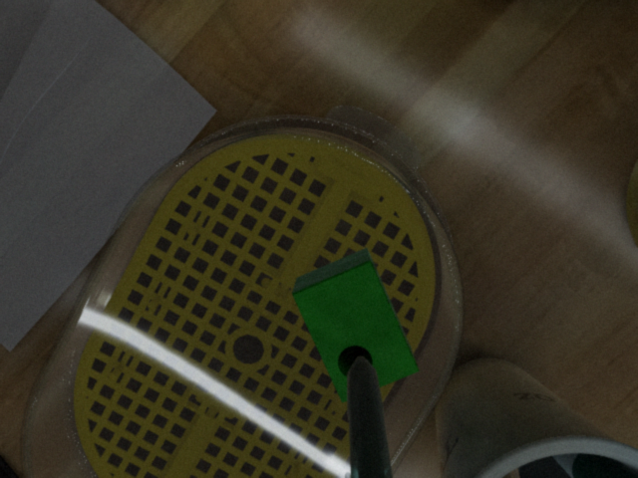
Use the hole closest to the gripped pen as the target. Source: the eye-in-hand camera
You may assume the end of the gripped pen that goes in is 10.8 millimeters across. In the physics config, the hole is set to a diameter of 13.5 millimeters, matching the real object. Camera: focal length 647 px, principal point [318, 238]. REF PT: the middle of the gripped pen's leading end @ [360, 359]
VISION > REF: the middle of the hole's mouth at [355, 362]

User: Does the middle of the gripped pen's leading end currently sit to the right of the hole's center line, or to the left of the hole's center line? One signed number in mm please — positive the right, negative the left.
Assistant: +2
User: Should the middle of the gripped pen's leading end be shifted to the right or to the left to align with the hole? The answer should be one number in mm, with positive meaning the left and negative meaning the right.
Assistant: +2
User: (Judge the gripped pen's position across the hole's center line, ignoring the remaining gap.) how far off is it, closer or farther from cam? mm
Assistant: closer, 3 mm
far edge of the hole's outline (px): [356, 378]
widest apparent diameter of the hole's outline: 35 px
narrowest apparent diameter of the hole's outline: 33 px
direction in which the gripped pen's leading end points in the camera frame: [0.03, -0.15, 0.99]
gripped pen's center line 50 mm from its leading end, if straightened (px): [366, 414]
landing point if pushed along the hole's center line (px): [360, 353]
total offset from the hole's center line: 4 mm
